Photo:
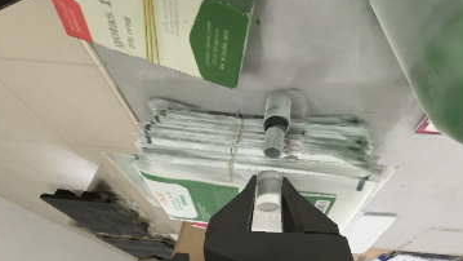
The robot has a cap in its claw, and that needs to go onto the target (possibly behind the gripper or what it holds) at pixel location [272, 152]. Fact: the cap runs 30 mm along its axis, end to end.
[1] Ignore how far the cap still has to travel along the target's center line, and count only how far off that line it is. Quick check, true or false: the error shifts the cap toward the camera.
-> False
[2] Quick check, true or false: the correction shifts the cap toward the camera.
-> True
